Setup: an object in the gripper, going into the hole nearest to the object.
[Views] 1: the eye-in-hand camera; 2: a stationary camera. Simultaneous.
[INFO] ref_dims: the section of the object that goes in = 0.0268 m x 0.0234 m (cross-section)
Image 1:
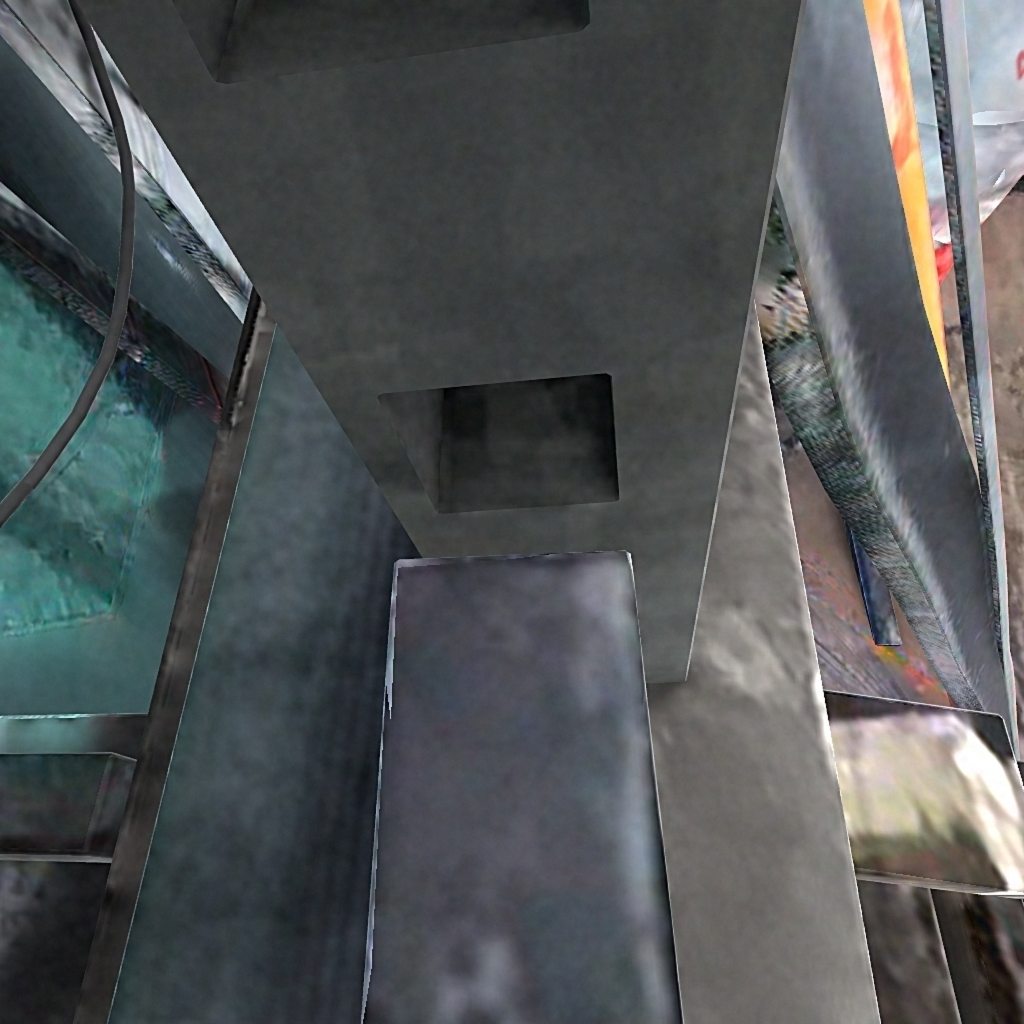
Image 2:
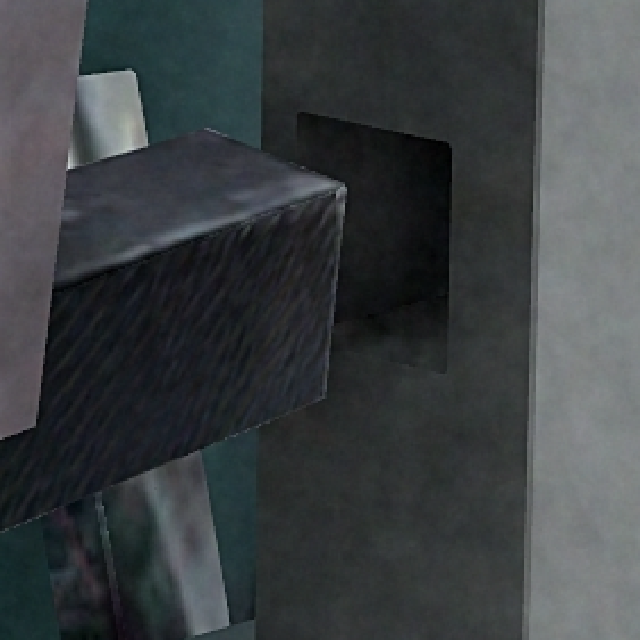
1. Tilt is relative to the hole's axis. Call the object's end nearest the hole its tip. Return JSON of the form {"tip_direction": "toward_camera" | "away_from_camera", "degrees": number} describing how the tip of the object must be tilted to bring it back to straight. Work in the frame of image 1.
{"tip_direction": "away_from_camera", "degrees": 4}
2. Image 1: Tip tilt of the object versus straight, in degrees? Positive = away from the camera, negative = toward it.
-4°
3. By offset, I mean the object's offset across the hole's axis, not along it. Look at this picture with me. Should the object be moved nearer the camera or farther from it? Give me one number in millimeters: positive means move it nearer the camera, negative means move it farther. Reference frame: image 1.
-1 mm
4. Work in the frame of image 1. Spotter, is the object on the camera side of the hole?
Yes
